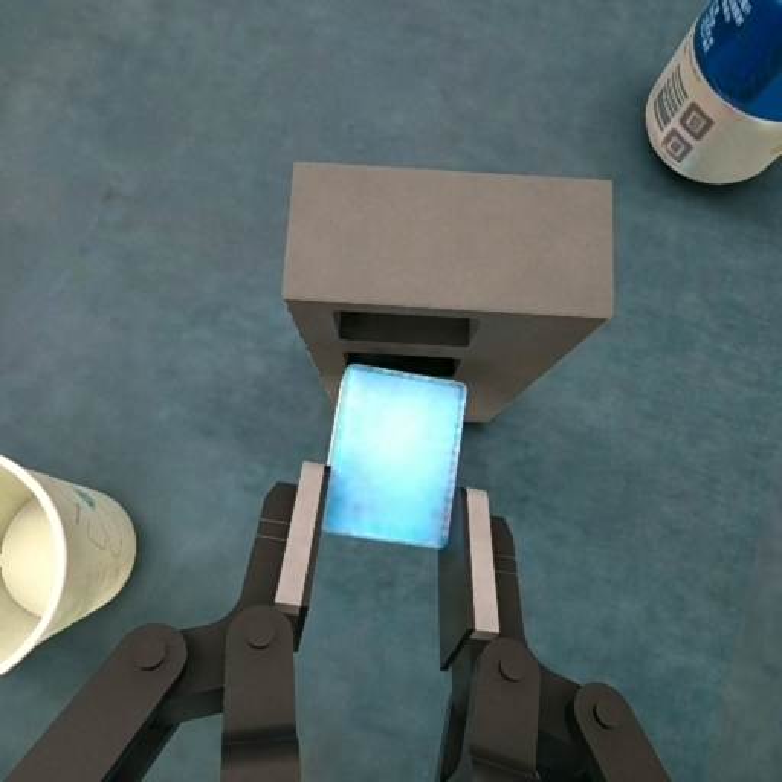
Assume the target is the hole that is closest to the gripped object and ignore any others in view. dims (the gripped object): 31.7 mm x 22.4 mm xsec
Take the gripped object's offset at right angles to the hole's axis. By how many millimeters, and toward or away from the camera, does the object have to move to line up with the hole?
8.3 mm away from the camera.
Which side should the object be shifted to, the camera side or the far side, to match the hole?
The far side, 8.3 mm.
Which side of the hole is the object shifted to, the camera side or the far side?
The camera side, 8.3 mm.
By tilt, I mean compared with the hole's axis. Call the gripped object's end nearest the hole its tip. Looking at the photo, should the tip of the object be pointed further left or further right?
It should be pointed further left.
